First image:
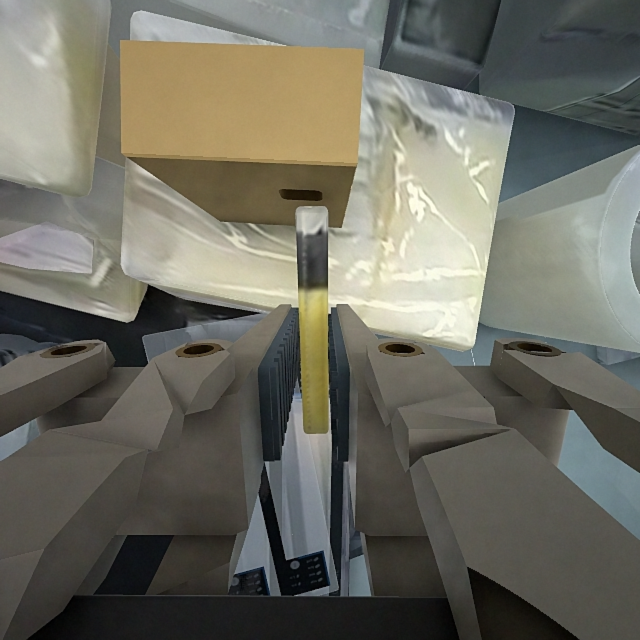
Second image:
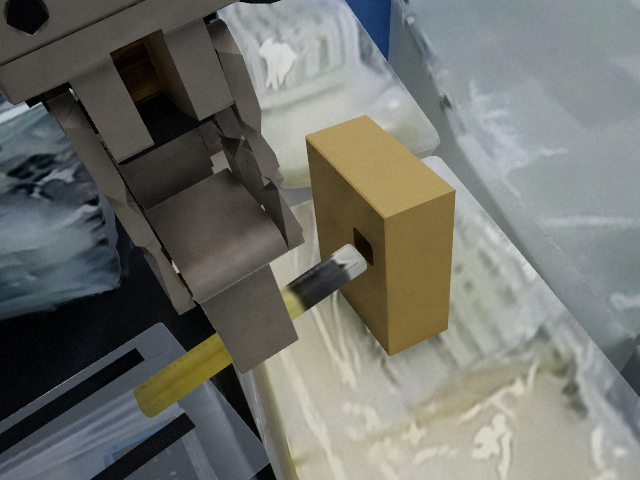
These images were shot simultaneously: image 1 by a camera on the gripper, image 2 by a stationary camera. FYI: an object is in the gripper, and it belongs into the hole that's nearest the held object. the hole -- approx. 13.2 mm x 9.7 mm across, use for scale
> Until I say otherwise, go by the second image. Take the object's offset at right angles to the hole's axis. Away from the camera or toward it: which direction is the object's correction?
Away from the camera.
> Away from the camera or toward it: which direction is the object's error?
Toward the camera.
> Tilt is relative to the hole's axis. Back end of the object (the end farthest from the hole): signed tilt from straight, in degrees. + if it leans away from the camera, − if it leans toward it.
7.4°
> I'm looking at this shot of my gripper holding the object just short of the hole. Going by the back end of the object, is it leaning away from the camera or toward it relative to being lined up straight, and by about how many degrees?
Away from the camera, 7.4°
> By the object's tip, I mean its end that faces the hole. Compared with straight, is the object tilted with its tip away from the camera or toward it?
It's tilted with its tip toward the camera.
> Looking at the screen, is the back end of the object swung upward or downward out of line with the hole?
downward
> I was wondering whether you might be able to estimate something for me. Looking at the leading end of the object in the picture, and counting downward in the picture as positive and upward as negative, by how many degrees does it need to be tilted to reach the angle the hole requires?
+11.8°
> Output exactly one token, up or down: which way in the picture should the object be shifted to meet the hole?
up
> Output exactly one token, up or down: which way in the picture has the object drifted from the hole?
down
